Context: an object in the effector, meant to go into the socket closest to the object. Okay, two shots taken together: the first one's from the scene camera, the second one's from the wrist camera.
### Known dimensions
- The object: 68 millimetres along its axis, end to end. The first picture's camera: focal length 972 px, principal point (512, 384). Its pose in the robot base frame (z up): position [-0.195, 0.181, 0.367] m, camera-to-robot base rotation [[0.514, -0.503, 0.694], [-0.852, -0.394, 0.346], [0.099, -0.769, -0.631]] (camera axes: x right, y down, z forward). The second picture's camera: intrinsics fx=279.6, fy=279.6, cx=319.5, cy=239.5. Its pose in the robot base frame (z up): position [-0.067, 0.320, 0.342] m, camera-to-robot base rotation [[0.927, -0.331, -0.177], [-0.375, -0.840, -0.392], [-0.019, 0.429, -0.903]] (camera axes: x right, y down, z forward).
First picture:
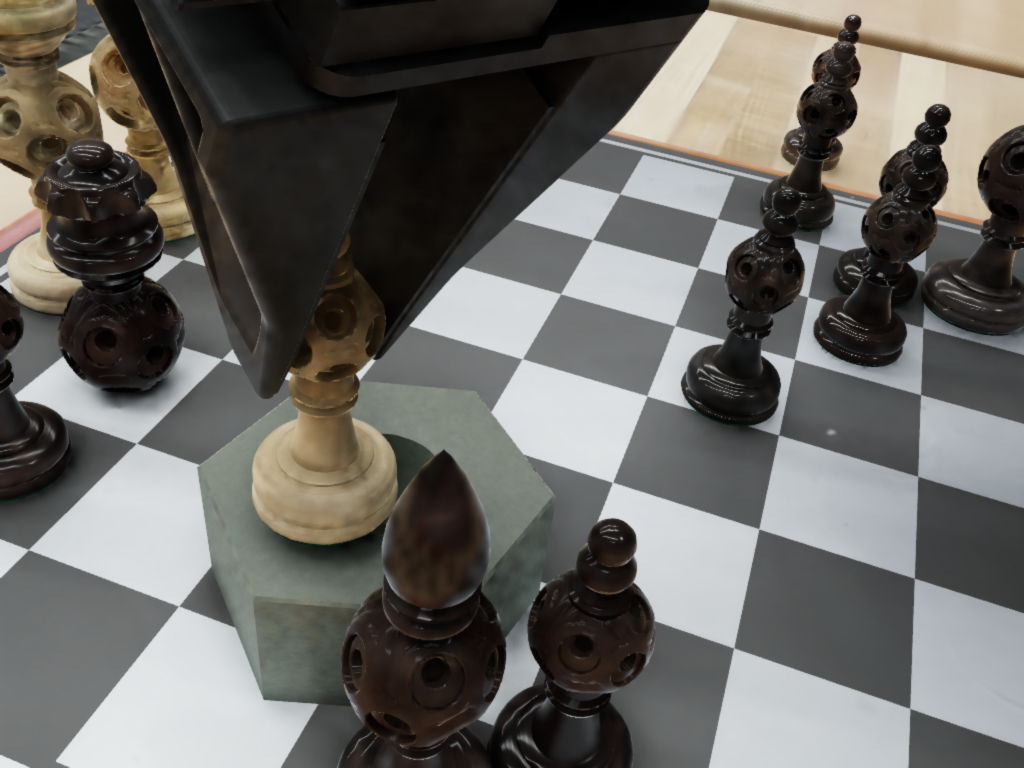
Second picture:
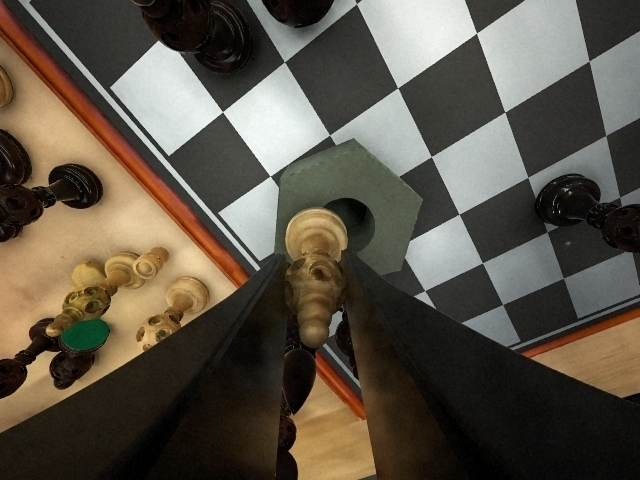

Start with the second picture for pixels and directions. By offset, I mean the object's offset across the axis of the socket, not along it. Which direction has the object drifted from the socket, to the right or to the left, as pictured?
It has drifted to the left.

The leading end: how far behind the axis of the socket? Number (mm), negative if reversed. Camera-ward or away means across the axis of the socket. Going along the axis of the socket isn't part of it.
+1

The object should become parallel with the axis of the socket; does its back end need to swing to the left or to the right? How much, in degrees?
Left, 1 deg

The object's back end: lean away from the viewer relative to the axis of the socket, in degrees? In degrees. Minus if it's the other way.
0

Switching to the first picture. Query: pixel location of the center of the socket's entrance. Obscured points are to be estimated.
(378, 480)

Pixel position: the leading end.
(326, 494)

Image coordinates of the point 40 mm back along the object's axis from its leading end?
(323, 332)

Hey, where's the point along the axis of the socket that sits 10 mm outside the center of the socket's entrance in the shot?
(379, 445)

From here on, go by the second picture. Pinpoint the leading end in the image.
(317, 235)

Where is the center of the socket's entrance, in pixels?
(344, 228)

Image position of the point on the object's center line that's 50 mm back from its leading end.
(314, 302)

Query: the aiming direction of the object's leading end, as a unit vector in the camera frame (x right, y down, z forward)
[0.01, -0.43, 0.90]

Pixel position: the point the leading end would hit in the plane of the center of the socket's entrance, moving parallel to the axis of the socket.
(317, 231)

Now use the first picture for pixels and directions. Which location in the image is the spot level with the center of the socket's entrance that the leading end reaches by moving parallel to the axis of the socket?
(327, 509)
